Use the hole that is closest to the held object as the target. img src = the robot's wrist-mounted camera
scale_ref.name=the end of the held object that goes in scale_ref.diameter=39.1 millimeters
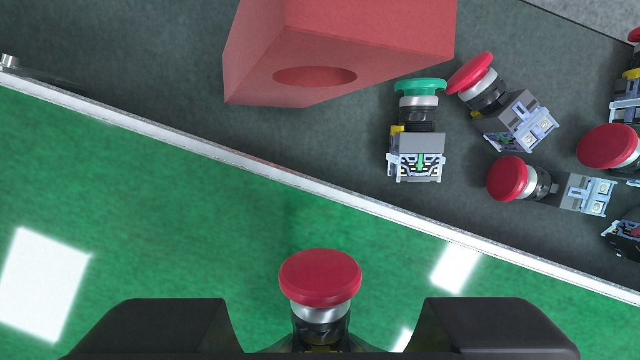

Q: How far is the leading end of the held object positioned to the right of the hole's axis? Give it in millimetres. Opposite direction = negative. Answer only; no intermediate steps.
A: 1.9
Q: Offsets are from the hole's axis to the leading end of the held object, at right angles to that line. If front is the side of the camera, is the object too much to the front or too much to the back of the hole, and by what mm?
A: Too much to the front, 12.7 mm.
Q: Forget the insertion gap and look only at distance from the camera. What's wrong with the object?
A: Too close to the camera.
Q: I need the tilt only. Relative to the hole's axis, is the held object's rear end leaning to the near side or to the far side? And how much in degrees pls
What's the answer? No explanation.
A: 7° to the far side
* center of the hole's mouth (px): (314, 78)
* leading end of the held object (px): (319, 263)
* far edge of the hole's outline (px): (315, 87)
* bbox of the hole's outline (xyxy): [271, 65, 357, 87]
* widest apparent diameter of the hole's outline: 86 px
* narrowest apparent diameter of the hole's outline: 21 px
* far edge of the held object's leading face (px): (319, 245)
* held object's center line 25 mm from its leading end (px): (320, 308)
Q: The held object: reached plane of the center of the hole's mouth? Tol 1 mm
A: no
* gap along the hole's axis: 86.6 mm
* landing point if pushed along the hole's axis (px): (318, 70)
